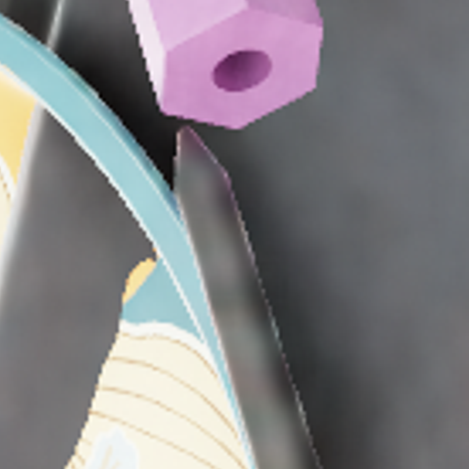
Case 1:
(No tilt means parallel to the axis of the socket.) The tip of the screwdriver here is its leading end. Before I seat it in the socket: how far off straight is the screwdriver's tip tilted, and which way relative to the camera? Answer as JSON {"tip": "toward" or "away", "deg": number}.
{"tip": "away", "deg": 4}
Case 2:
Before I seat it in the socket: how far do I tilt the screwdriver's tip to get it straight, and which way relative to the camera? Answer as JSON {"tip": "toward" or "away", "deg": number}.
{"tip": "toward", "deg": 4}
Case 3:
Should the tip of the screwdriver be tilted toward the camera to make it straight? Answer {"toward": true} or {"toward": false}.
{"toward": true}
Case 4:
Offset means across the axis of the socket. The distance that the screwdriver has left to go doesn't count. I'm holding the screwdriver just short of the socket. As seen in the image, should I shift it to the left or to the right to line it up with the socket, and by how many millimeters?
To the right, 7 mm
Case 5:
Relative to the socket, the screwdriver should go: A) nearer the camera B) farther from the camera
A
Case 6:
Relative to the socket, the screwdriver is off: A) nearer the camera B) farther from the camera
B
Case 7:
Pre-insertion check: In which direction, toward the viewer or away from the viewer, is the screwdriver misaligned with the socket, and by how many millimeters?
Away from the viewer, 2 mm
